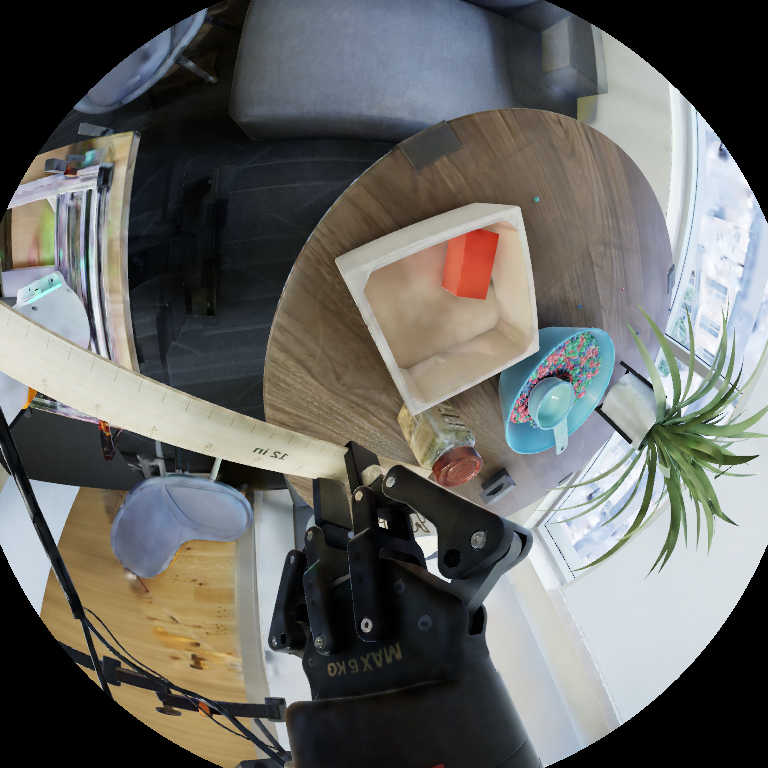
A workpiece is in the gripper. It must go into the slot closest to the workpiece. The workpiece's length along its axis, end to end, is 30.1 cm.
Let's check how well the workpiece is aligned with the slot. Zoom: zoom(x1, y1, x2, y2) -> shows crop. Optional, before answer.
zoom(360, 400, 530, 570)
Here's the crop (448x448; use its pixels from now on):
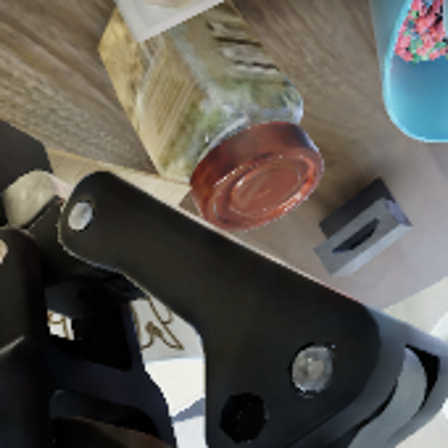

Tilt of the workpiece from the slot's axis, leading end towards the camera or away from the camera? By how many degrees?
Can't tell exactly from this view: somewhere between 27 degrees towards and 21 degrees away. I'd look again from closer, or from another side.

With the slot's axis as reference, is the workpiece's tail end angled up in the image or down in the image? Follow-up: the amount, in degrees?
Hard to tell from this view: somewhere between 6 degrees up and 42 degrees down. A closer look or another angle would help.

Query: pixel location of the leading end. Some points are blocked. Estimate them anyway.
[156, 215]

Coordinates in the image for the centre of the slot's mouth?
[357, 239]

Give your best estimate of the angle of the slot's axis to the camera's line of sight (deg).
15 degrees

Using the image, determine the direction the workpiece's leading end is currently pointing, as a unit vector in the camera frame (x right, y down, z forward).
[0.59, 0.35, 0.73]

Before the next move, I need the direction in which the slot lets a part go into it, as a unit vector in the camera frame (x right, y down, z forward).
[0.59, 0.35, 0.72]

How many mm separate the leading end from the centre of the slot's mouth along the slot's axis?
Can't tell exactly when looking along the axis: roughly 206 to 254 mm. A look from the side would help.

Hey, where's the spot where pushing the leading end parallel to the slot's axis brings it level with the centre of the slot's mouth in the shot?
[354, 239]
